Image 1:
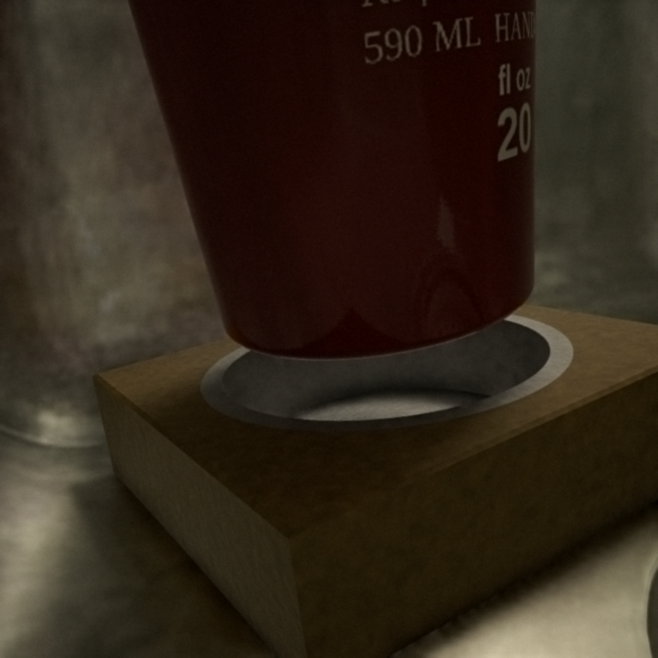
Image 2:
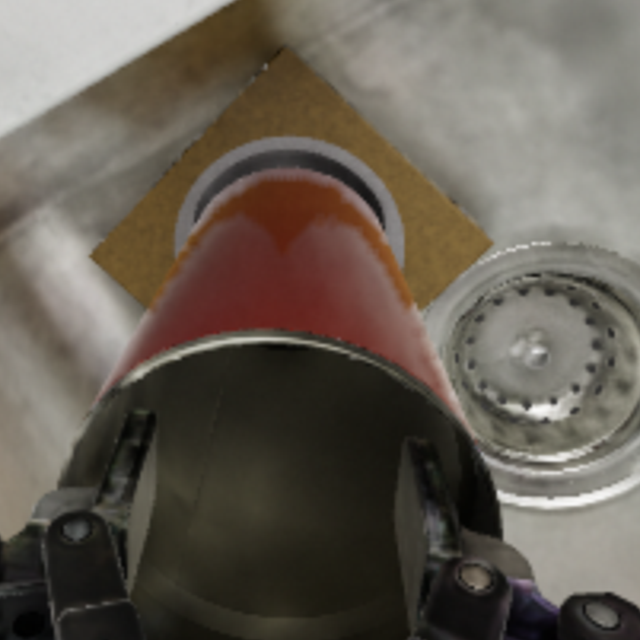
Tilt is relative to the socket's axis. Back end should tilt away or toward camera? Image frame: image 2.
toward
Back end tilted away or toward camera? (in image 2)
away
